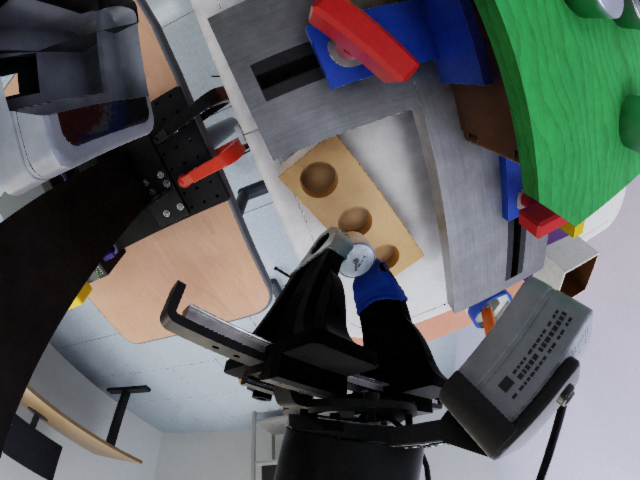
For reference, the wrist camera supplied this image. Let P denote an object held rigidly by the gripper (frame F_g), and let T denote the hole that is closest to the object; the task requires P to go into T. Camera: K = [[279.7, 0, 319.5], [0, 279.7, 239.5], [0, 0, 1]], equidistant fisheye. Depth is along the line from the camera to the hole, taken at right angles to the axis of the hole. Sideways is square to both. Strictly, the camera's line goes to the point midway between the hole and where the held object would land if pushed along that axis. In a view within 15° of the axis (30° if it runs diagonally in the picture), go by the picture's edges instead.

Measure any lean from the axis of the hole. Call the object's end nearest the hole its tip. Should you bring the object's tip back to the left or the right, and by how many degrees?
The right, 6°
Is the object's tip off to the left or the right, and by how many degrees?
The left, 6°
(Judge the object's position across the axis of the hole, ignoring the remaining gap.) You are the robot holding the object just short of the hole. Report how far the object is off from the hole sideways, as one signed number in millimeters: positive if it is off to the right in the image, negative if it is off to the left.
-10.3 mm
